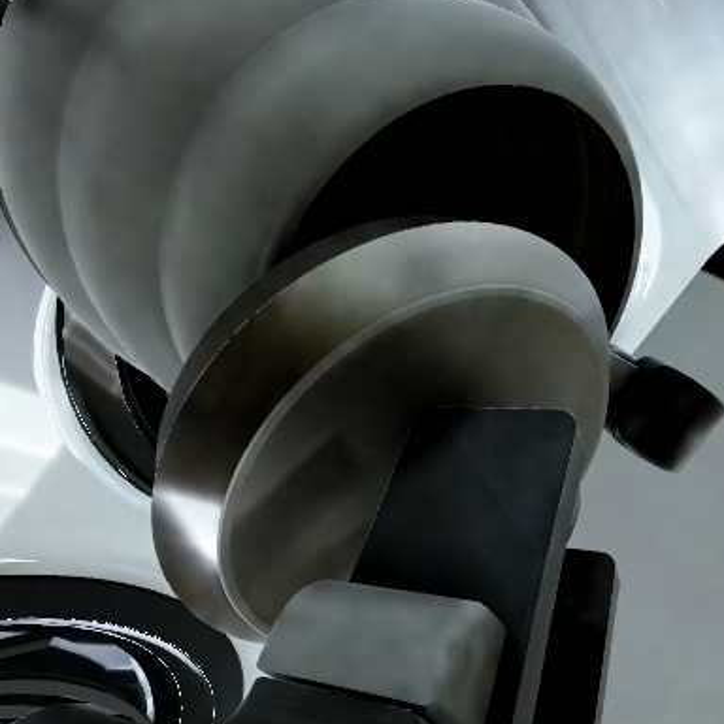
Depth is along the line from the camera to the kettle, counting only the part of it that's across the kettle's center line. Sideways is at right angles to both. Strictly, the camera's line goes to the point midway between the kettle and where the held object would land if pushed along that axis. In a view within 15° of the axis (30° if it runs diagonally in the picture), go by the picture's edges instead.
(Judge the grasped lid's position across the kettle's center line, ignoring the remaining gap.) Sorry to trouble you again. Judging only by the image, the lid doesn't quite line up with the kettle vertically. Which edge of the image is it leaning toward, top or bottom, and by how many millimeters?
Bottom, 26 mm
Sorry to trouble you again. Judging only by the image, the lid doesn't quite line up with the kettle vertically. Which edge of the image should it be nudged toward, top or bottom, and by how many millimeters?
Top, 26 mm
